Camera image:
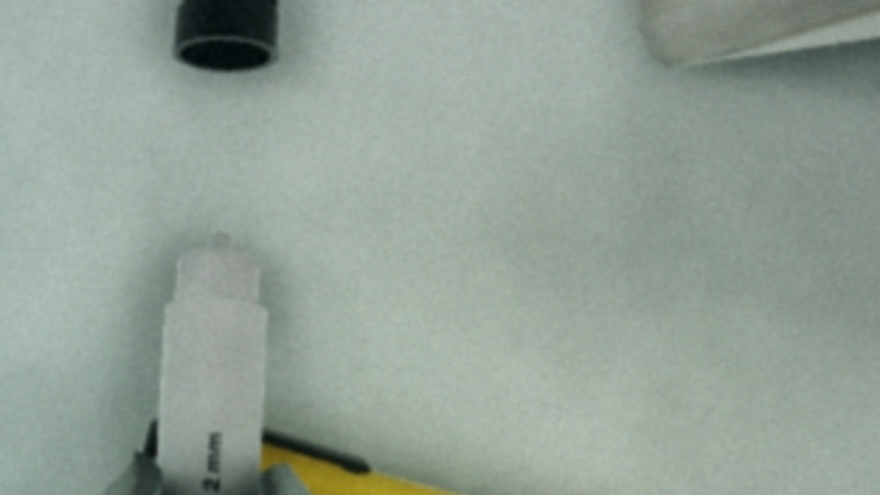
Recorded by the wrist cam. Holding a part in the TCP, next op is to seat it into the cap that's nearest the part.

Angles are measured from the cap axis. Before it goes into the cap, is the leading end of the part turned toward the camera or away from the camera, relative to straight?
away
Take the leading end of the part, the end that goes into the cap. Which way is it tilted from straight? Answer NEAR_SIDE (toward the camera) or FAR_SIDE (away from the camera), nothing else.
FAR_SIDE
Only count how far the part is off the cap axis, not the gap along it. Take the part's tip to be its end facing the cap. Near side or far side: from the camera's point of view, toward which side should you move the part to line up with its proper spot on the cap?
Near side
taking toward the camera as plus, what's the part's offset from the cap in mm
-4.6 mm
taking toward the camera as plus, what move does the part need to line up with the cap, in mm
+4.6 mm
